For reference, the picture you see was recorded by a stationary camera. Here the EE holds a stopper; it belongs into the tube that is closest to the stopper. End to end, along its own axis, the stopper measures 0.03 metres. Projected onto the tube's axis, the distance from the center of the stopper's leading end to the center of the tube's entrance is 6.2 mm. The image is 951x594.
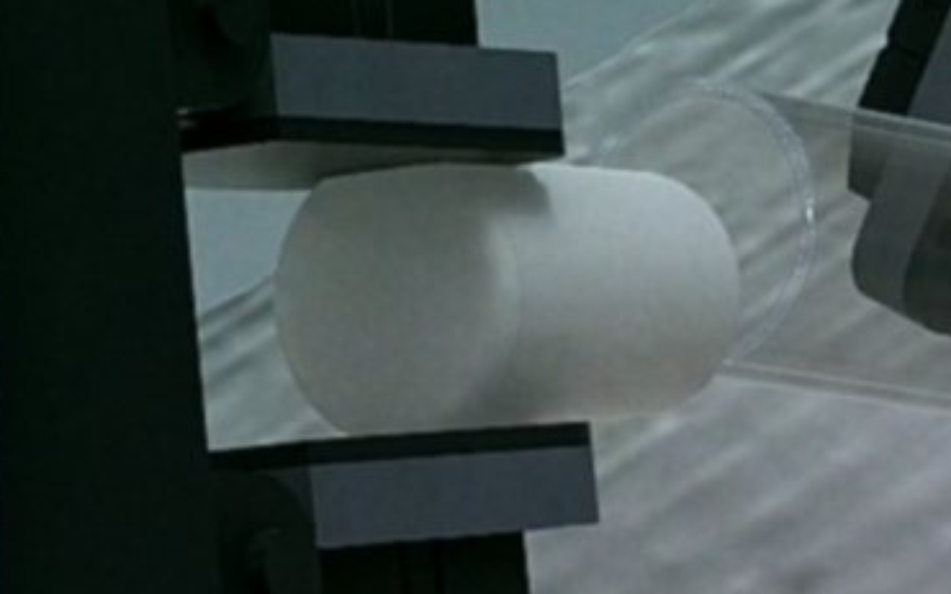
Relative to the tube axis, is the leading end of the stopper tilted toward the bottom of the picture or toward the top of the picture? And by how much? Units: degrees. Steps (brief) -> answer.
Leading end at [647, 293]
30 mm back along its center line: [385, 299]
If it were straight, that would be at [381, 249]
The difference has a component of 49.0 px toward the bottom of the picture
At about 15.54 px/mm, that's 49.0 / 15.54 = 3.2 mm
Its tail end leans asin(3.2 / 30) = 6° that way, so its leading end points toward the top of the picture
Final answer: up, 6 deg
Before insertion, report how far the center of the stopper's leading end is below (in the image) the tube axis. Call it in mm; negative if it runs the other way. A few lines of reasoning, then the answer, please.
Leading end at [647, 293], tube at [688, 225]
Gap along the axis ≈ 6.2 mm
Pushed straight in, it lands at [700, 302]
Its miss has a component of 73.9 px toward the bottom of the picture
Scale that way ≈ 14.79 px/mm
Offset = 73.9 / 14.79 = 5.0 mm
Final answer: 5.0
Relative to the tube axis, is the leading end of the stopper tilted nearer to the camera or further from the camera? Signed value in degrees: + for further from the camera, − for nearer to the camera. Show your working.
If it were straight, the stopper would be seen about 35° from end-on
It's seen about 34° from end-on
Its tail end leans 35 - 34 = 1° nearer to the camera, so its leading end points further from the camera
Final answer: 1
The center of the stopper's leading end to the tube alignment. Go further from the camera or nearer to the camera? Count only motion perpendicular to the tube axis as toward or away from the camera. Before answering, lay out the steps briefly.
Leading end at [647, 293], tube at [688, 225]
Gap along the axis ≈ 6.2 mm
Pushed straight in, it lands at [700, 302]
Its miss has a component of 24.9 px nearer to the camera
Scale that way ≈ 12.07 px/mm
Offset = 24.9 / 12.07 = 2.1 mm
Final answer: further
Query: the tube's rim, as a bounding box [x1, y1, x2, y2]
[582, 96, 795, 353]
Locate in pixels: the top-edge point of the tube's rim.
[710, 96]
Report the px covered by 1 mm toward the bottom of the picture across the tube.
14.8
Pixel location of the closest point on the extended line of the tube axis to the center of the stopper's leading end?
[635, 216]
